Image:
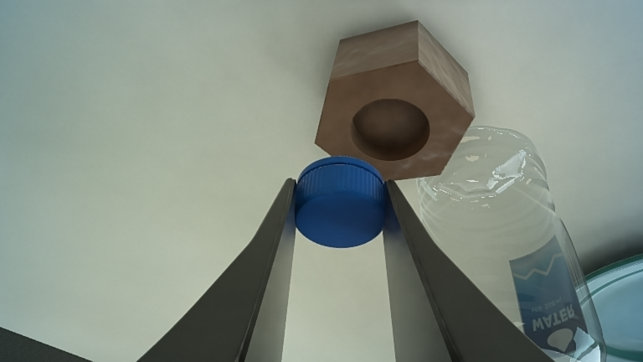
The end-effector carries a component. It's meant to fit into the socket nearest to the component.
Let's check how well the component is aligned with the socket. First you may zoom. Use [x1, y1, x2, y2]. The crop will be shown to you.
[220, 30, 470, 280]
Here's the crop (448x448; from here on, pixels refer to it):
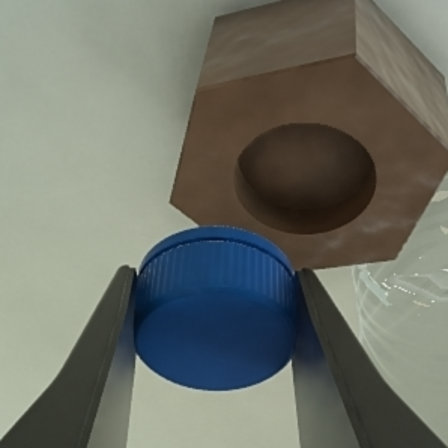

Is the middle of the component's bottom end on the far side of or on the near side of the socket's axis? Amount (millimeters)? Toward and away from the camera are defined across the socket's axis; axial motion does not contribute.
0.2 mm to the far side

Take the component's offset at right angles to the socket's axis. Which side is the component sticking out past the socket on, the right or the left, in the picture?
left

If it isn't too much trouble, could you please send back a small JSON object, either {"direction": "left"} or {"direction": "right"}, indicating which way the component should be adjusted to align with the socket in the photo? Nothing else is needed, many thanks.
{"direction": "right"}

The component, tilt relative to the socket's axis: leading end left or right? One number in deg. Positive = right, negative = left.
-6

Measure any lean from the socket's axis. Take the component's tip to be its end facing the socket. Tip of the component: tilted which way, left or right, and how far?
6° to the left
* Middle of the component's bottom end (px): [215, 283]
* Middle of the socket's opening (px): [303, 182]
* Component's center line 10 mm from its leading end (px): [214, 323]
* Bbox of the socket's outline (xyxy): [233, 122, 376, 234]
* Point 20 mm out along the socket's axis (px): [299, 244]
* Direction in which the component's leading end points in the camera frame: [0.06, -0.71, 0.70]
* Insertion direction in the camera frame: [0.16, -0.71, 0.69]
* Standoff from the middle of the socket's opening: 33.4 mm
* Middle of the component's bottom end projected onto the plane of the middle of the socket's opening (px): [234, 175]
